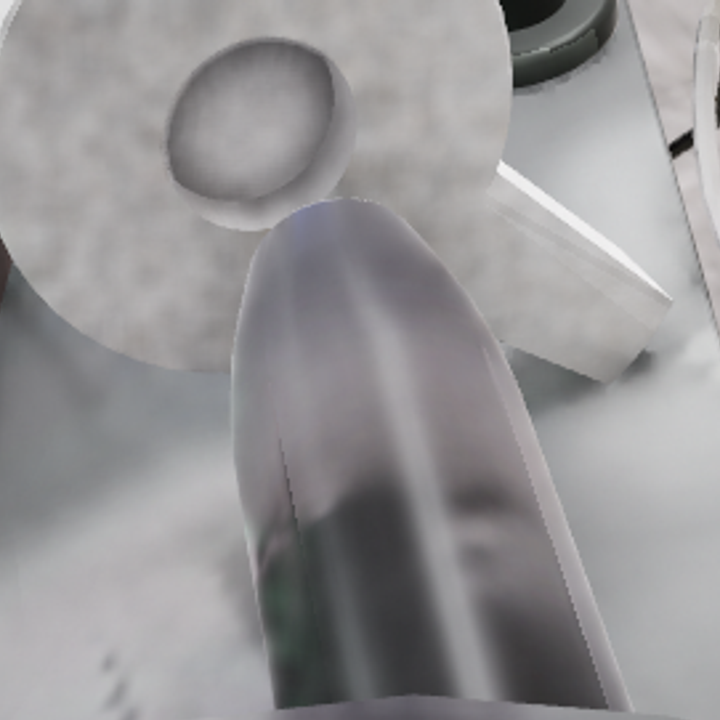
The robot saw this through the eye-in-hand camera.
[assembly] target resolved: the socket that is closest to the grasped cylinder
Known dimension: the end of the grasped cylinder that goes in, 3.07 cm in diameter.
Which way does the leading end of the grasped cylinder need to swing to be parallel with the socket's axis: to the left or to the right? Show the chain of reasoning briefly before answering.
Leading end at (333, 261)
50 mm back along its center line: (397, 517)
If it were straight, that would be at (468, 448)
The difference has a component of 65.5 px to the left
At about 7.65 px/mm, that's 65.5 / 7.65 = 8.6 mm
Its tail end leans asin(8.6 / 50) = 10° that way, so its leading end points to the right
Final answer: Left
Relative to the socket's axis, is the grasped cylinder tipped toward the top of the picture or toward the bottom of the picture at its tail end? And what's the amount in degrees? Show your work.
Leading end at (333, 261)
50 mm back along its center line: (397, 517)
If it were straight, that would be at (468, 448)
The difference has a component of 61.1 px toward the bottom of the picture
At about 6.41 px/mm, that's 61.1 / 6.41 = 9.5 mm
Its tail end leans asin(9.5 / 50) = 11° that way, so its leading end points toward the top of the picture
Final answer: 11° down
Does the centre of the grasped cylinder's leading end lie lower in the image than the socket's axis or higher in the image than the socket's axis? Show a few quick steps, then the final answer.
Leading end at (333, 261), socket at (262, 137)
Gap along the axis ≈ 24.2 mm
Pushed straight in, it lands at (283, 191)
Its miss has a component of 57.7 px toward the bottom of the picture
Scale that way ≈ 5.93 px/mm
Offset = 57.7 / 5.93 = 9.7 mm
Final answer: Lower
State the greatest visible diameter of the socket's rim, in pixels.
204
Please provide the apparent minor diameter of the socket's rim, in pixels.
182
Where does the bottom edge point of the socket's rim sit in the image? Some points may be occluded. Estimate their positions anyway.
(266, 229)
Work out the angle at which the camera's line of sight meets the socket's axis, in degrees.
29
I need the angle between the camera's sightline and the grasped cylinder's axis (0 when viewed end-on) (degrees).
41
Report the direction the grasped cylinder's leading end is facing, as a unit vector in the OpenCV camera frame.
[-0.18, -0.75, 0.64]
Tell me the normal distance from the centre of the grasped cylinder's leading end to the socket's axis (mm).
10.2
